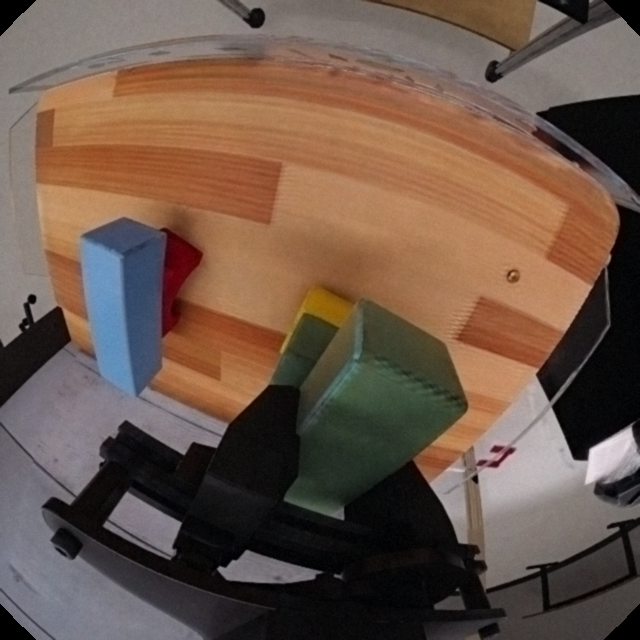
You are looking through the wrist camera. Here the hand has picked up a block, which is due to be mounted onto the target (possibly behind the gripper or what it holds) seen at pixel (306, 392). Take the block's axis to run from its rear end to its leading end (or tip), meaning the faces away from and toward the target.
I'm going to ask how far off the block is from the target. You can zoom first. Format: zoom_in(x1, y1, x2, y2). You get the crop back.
zoom_in(200, 250, 530, 580)
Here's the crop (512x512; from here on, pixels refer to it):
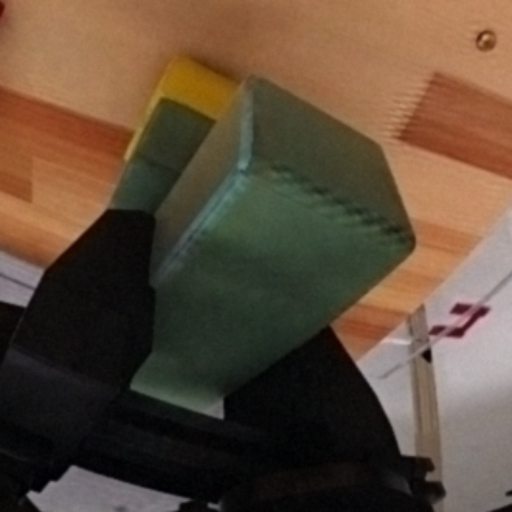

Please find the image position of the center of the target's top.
[165, 221]

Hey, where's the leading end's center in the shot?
[204, 253]

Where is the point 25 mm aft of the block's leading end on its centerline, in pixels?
[191, 344]

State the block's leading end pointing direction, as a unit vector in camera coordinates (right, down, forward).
[0.13, -0.45, 0.88]

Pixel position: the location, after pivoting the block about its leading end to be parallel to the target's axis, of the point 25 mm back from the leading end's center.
[182, 348]

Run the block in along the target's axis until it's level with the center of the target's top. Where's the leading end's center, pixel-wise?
[210, 229]

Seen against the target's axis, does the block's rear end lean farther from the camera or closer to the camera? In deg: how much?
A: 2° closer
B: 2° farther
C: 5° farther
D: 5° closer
D

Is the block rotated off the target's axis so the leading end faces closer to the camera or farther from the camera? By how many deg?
farther, 5°

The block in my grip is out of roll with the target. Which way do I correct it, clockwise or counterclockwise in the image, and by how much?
Counterclockwise, by 8°.

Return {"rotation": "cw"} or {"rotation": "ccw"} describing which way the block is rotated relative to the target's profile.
{"rotation": "cw"}

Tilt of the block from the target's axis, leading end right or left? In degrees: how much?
left, 3°

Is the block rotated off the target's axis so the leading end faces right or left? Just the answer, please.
left

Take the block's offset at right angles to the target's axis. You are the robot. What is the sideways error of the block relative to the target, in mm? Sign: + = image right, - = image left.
+11 mm

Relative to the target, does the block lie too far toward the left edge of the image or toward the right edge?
It lies too far toward the right edge.

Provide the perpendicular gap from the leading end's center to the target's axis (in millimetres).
11 mm
